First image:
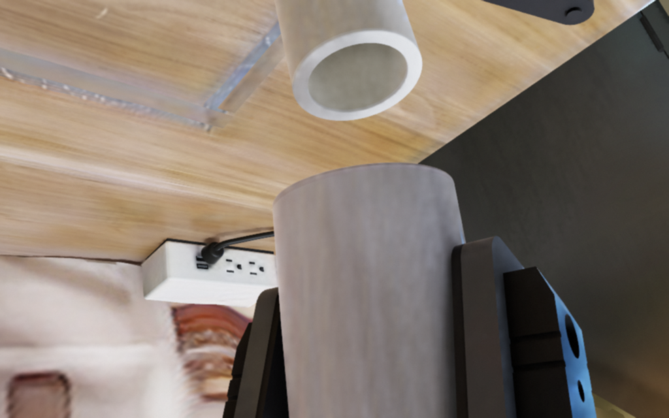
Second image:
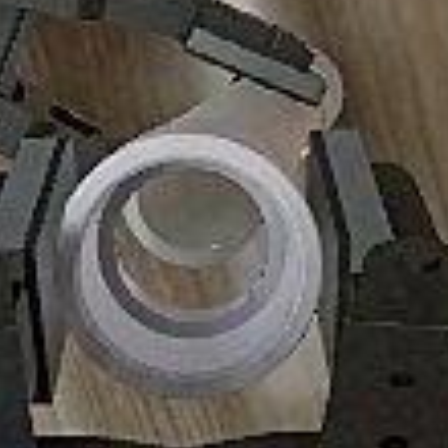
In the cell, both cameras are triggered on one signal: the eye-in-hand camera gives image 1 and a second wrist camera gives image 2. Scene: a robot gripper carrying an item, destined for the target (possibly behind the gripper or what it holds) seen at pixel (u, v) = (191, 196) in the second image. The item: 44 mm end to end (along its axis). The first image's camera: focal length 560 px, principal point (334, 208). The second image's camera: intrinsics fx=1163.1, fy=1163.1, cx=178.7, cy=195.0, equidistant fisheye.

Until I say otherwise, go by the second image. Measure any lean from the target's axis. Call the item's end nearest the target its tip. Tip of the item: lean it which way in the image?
Right
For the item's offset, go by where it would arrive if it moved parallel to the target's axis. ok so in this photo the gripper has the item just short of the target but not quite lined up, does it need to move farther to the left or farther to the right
farther to the left
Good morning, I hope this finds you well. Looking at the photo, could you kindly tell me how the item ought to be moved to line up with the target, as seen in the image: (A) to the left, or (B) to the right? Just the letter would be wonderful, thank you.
A
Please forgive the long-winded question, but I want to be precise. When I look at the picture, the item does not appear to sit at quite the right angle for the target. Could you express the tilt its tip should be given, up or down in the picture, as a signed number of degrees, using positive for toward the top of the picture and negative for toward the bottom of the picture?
+5°
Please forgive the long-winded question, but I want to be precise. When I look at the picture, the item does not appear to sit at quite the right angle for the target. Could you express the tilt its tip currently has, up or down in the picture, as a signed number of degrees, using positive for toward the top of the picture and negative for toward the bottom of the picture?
-5°
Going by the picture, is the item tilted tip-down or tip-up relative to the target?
tip-down
